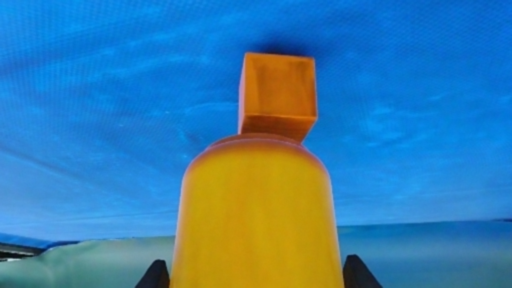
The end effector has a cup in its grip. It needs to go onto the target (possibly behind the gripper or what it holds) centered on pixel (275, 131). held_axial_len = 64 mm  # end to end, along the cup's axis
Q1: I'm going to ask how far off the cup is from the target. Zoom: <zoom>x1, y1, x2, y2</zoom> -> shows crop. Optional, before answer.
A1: <zoom>130, 28, 390, 288</zoom>
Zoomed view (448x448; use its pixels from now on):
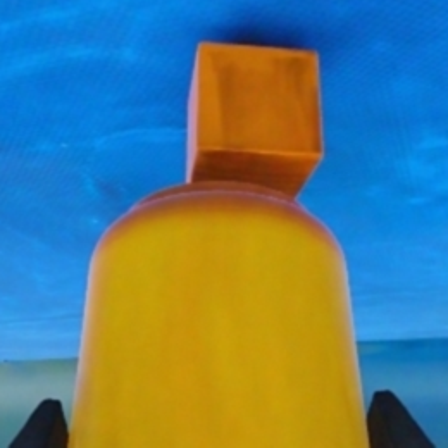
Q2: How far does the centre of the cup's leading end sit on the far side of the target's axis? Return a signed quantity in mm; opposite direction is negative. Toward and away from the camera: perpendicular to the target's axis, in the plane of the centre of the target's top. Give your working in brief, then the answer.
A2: Leading end at (218, 229), target at (250, 178)
Gap along the axis ≈ 12.4 mm
Pushed straight on, it lands at (218, 173)
Its miss has a component of 5.1 px nearer to the camera
Scale that way ≈ 1.88 px/mm
Offset = 5.1 / 1.88 = 2.7 mm
Answer: -2.7
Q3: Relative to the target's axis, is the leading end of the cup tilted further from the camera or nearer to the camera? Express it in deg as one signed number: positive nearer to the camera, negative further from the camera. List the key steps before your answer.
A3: If it were straight, the cup would be seen about 71° from end-on
It's seen about 62° from end-on
Its back end leans 71 - 62 = 9° nearer to the camera, so its leading end points further from the camera
Answer: -9
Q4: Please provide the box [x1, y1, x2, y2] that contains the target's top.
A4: [185, 149, 326, 202]
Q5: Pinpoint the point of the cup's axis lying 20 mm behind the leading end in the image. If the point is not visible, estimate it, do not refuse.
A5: (218, 324)
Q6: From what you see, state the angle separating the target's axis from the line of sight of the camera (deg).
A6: 67°
